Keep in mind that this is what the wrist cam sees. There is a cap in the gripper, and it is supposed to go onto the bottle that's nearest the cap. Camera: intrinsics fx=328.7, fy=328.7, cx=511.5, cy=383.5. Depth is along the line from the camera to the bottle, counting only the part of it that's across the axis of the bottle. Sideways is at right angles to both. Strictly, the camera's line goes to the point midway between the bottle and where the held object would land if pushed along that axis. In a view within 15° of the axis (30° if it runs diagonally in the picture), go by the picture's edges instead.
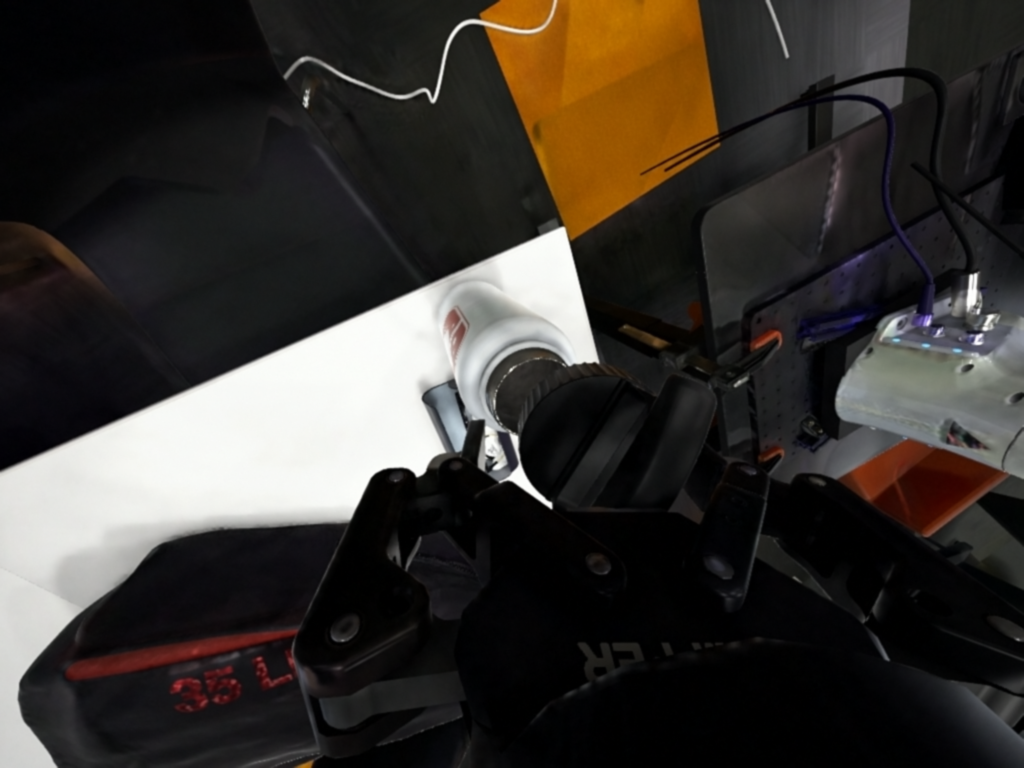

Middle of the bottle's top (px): (536, 399)
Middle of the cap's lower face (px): (585, 426)
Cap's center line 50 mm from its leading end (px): (614, 486)
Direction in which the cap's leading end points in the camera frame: [0.00, -0.32, 0.95]
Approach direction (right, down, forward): [-0.27, -0.40, 0.87]
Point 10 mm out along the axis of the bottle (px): (542, 406)
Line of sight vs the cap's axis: 29°
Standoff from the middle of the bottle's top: 47.6 mm
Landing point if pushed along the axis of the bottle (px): (550, 387)

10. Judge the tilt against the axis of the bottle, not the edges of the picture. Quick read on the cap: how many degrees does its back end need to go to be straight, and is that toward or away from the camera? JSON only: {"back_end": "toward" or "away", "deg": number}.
{"back_end": "away", "deg": 14}

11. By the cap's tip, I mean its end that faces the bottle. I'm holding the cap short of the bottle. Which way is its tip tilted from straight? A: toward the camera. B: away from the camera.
B

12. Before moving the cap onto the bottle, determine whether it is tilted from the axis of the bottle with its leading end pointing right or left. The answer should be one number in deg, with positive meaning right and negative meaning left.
9

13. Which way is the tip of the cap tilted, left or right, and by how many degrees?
Right, 9 degrees
